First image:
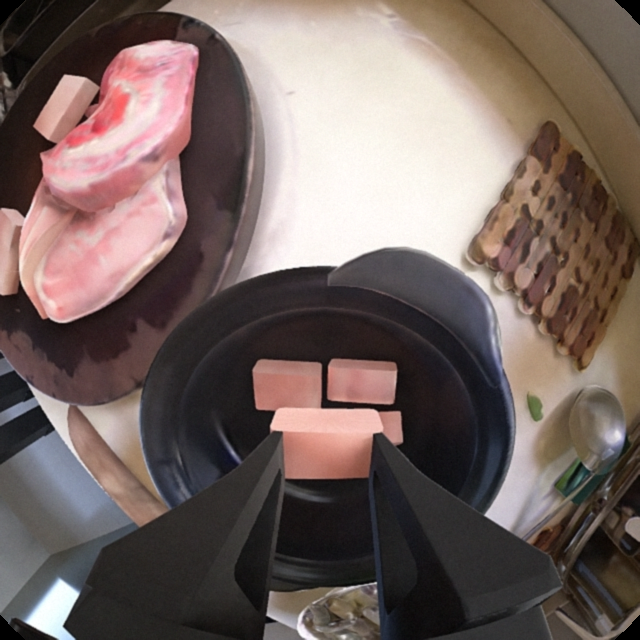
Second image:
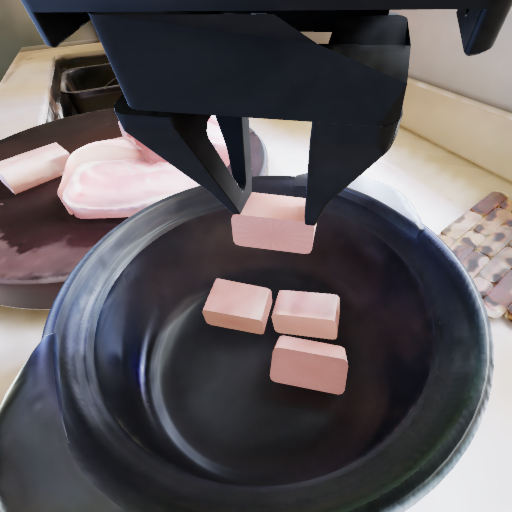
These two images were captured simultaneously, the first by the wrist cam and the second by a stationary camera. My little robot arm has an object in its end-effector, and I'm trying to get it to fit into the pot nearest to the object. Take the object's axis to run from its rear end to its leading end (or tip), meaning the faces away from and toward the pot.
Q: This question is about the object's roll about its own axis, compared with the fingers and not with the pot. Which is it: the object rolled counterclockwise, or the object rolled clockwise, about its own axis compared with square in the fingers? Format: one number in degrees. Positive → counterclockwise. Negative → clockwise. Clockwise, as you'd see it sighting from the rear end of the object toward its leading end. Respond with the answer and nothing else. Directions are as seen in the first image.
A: 1

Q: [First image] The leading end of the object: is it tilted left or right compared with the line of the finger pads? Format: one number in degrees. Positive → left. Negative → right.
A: 0

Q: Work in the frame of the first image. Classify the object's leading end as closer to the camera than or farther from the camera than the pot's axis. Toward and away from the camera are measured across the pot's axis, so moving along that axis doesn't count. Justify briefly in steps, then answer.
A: The first image: leading end at (326, 431), pot at (320, 481)
The second image: leading end at (275, 237), pot at (256, 276)
Let g be the gap along the axis, d the offset away from the first image's camera, and s the offset to the right in the first image
s ≈ 1.9 mm
In the first image it looks -20.6 mm out along the axis: 0.64 g + 0.76 d - 0.01 s = -20.6
In the second image it looks 19.3 mm out along the axis: 0.68 g - 0.69 d - 0.24 s = 19.3
Solving: g = 0.8 mm, d = -27.8 mm
Answer: Closer

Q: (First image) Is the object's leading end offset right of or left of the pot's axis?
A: Right
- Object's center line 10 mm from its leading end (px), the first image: (326, 443)
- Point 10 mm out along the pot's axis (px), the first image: (319, 495)
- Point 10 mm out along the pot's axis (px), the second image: (255, 260)
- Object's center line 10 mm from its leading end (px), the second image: (275, 221)
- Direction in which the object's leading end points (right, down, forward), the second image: [0.03, 0.74, 0.68]
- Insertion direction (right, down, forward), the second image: [0.04, 0.72, 0.69]
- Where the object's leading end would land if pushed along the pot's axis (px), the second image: (275, 238)
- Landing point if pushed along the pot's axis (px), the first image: (327, 430)

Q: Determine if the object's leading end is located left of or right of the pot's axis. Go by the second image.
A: Right

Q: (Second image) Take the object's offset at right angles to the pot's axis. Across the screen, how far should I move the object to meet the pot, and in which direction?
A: 9.6 mm to the left
